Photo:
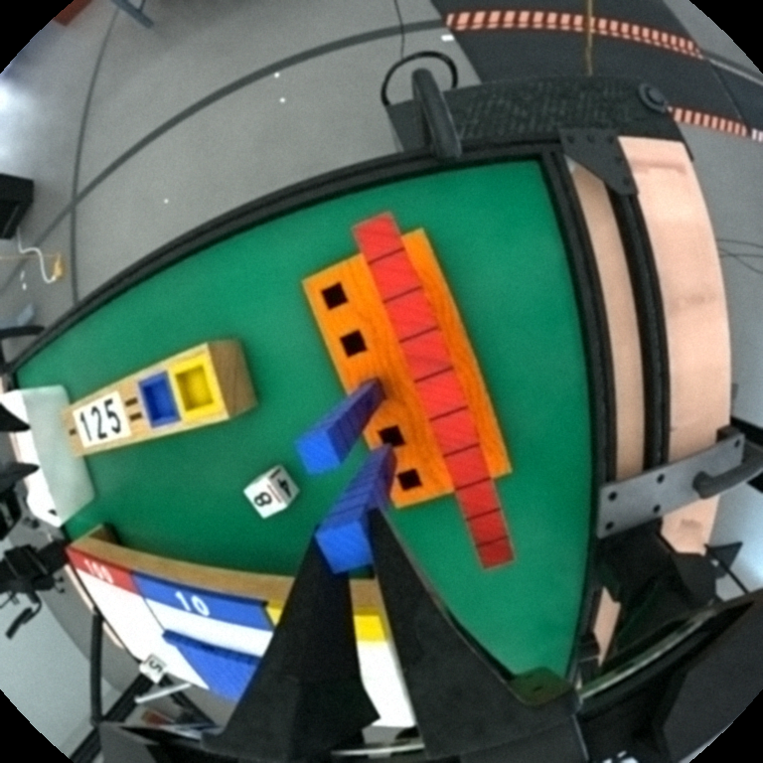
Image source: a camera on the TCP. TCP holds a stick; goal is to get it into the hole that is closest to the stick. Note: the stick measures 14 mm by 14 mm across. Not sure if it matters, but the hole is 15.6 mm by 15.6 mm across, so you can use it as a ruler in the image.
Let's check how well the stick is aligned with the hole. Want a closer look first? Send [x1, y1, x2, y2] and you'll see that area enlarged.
[340, 400, 460, 520]
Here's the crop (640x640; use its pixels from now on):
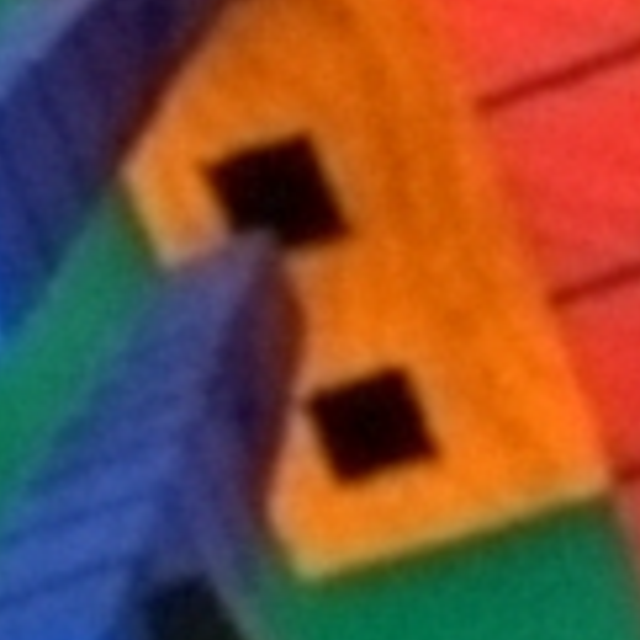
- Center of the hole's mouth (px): (276, 200)
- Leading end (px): (239, 294)
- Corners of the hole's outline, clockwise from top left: (197, 164), (310, 125), (354, 235), (242, 272)
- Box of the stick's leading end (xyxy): [168, 224, 310, 362]
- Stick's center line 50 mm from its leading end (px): (200, 390)
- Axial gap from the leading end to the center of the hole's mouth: 15.5 mm
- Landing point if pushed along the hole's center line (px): (255, 250)
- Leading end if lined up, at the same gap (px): (260, 241)

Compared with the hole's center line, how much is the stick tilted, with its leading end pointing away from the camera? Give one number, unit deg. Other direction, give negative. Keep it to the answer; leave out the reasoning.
+12

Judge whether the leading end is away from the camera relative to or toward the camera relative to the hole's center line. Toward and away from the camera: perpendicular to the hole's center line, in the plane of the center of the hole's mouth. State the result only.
Away

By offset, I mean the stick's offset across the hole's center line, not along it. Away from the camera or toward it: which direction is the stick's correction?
Toward the camera.
